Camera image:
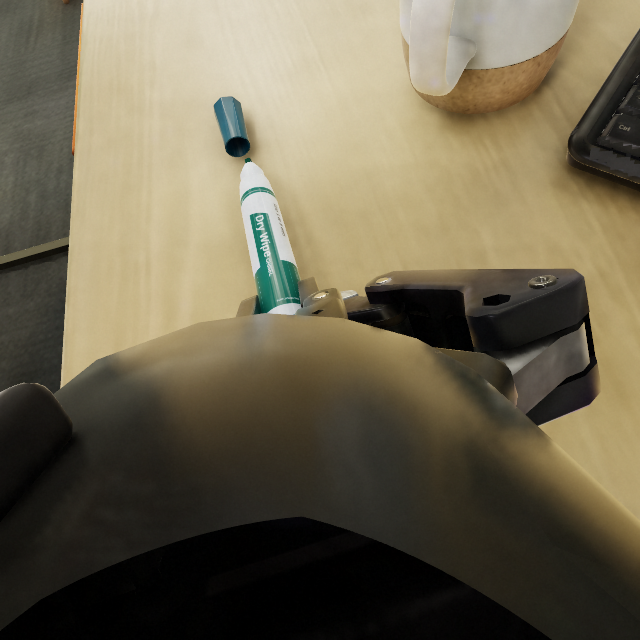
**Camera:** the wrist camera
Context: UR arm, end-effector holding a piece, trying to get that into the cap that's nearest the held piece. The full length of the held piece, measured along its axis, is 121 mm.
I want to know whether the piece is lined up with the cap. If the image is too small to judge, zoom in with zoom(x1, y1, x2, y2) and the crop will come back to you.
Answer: zoom(160, 80, 300, 220)
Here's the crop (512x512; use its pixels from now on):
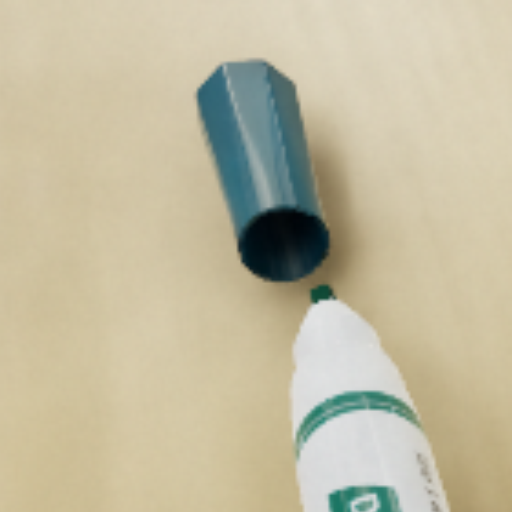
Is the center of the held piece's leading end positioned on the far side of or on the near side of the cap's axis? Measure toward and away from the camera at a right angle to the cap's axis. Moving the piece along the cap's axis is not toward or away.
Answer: near side
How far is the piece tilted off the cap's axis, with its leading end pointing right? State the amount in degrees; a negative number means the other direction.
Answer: 1
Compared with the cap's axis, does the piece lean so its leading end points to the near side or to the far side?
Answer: far side
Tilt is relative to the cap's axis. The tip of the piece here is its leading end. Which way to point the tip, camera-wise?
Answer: Toward the camera.
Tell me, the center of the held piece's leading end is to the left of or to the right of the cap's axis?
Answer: right
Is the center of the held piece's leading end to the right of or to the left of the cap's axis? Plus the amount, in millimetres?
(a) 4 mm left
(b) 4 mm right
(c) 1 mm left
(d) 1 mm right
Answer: b
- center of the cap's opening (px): [284, 244]
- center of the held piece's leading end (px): [324, 295]
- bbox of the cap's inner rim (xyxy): [242, 209, 325, 278]
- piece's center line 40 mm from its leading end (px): [365, 463]
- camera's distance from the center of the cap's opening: 27.7 cm
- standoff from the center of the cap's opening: 21 mm
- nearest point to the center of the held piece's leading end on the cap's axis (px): [309, 339]
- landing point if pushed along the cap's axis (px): [297, 199]
